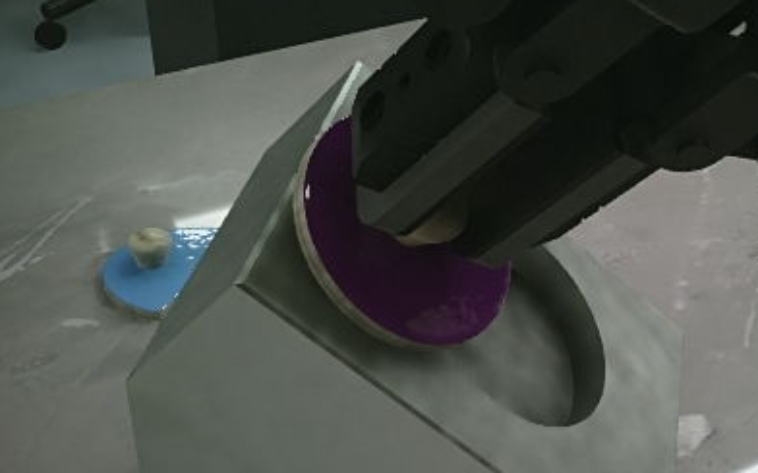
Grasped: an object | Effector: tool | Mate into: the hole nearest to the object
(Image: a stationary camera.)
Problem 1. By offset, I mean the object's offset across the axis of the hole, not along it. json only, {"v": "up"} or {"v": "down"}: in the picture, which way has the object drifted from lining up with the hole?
{"v": "up"}

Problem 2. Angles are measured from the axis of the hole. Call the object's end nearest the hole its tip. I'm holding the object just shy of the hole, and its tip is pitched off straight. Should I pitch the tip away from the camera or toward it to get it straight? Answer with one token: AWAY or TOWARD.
TOWARD

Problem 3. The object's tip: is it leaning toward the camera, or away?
away

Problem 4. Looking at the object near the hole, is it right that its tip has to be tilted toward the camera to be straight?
Yes

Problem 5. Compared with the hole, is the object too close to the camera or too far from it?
Too close

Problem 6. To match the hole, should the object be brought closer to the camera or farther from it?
Farther

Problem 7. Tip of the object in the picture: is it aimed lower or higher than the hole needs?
higher

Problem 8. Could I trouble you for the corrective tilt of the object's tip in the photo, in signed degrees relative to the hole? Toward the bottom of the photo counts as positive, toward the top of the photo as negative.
+5°

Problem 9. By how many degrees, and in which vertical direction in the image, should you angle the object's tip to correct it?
5° down
